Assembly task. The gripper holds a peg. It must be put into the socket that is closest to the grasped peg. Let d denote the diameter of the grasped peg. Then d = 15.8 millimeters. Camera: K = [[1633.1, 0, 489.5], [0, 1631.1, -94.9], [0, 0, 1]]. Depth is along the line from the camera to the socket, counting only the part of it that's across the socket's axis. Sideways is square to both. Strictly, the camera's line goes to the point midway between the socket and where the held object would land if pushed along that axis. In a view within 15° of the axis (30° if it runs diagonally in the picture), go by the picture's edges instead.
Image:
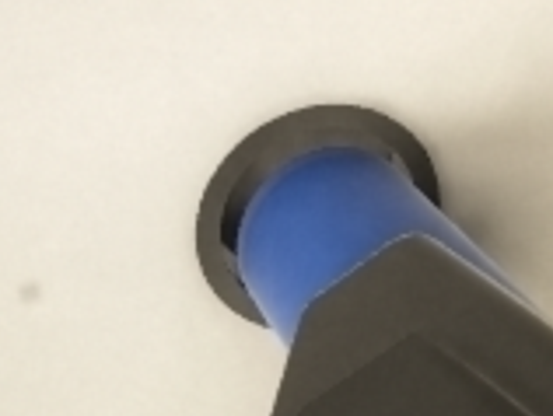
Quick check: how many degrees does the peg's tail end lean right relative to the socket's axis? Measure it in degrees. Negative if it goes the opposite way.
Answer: 5
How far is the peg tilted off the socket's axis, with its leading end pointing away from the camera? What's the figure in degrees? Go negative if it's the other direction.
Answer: 3
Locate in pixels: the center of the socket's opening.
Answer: [320, 220]
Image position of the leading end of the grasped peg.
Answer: [327, 235]
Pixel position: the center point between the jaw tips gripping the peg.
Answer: [460, 318]
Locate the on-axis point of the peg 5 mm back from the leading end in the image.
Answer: [346, 258]
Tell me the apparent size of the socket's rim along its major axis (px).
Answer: 206 px
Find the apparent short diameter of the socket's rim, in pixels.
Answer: 174 px
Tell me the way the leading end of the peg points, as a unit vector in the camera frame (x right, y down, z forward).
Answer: [-0.39, -0.19, 0.90]
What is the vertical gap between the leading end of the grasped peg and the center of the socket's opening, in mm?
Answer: 2 mm
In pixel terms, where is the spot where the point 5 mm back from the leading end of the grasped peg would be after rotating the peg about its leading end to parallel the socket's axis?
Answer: [343, 263]
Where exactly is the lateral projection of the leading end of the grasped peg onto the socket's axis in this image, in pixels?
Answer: [327, 233]
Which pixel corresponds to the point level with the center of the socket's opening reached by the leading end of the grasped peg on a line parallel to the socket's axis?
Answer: [320, 222]
